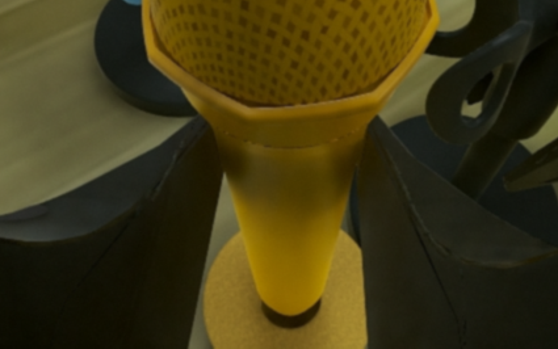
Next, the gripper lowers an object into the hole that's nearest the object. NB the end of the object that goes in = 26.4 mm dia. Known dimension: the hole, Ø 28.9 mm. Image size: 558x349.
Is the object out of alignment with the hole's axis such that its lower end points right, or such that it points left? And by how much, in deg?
0.4 degrees left
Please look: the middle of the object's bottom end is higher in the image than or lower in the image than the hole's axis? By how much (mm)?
2 mm higher
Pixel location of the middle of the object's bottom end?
[290, 287]
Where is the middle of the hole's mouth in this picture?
[290, 295]
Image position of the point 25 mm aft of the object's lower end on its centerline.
[290, 273]
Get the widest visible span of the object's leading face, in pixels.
55
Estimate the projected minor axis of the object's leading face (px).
53
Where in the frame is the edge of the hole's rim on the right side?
[321, 295]
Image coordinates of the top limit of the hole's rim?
[291, 263]
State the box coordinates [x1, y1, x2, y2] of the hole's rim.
[259, 263, 321, 328]
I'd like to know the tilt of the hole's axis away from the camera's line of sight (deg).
13.2
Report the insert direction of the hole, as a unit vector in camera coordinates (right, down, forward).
[-0.04, 0.54, 0.84]
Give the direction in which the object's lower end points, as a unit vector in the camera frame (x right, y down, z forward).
[-0.05, 0.54, 0.84]
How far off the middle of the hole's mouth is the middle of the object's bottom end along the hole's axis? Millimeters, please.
Unclear when looking along the axis: roughly 0 to 8 mm. A look from the side would help.
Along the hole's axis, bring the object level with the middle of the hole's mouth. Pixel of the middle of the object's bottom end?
[290, 290]
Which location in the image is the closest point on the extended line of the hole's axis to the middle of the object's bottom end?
[290, 293]
